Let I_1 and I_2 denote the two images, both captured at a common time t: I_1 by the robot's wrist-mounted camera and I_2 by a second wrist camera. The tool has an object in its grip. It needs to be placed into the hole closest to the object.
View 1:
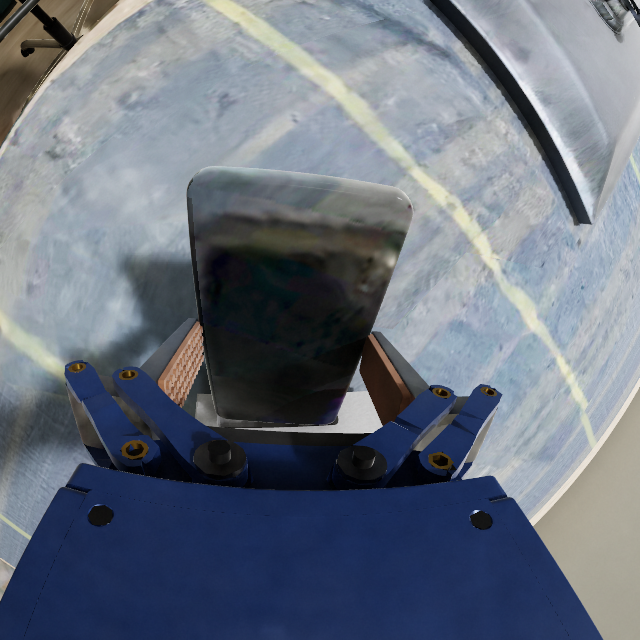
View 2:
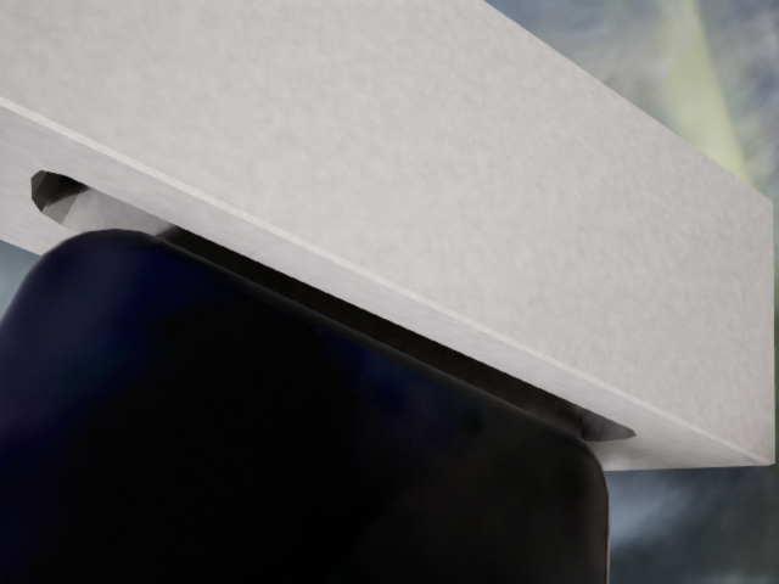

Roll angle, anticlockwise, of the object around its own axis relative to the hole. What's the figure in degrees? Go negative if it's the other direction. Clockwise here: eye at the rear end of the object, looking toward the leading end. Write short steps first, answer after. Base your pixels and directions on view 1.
Across its leading end, its midline runs from [222, 414] to [327, 420]
Matched to the hole, that would run from [222, 418] to [327, 415]
So it's rolled about 6° clockwise
Answer: -6
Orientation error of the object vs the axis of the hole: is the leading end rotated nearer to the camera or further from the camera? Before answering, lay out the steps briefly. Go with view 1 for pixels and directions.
If it were straight, the object would be seen about 33° from end-on
It's seen about 28° from end-on
Its rear end leans 33 - 28 = 5° nearer to the camera, so its leading end points further from the camera
Answer: further
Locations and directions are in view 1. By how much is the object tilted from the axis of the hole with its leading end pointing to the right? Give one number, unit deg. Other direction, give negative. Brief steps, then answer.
Leading end at [275, 418]
50 mm back along its center line: [279, 374]
If it were straight, that would be at [280, 368]
The difference has a component of 0.1 px to the left
At about 1.85 px/mm, that's 0.1 / 1.85 = 0.1 mm
Its rear end leans asin(0.1 / 50) = 0° that way
Answer: 0
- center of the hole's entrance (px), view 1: [278, 418]
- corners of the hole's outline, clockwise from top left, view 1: [217, 410], [336, 408], [339, 424], [216, 427]
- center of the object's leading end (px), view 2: [385, 353]
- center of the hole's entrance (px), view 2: [373, 336]
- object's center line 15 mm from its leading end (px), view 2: [360, 473]
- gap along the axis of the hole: 1.4 mm
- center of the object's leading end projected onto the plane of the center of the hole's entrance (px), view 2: [388, 343]
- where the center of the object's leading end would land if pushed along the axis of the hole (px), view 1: [275, 419]
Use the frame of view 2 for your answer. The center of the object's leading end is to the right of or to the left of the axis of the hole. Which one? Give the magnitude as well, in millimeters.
2.0 mm right
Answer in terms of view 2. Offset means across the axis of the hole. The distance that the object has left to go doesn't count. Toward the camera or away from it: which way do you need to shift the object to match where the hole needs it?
Toward
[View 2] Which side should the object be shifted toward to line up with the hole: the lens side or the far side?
the lens side
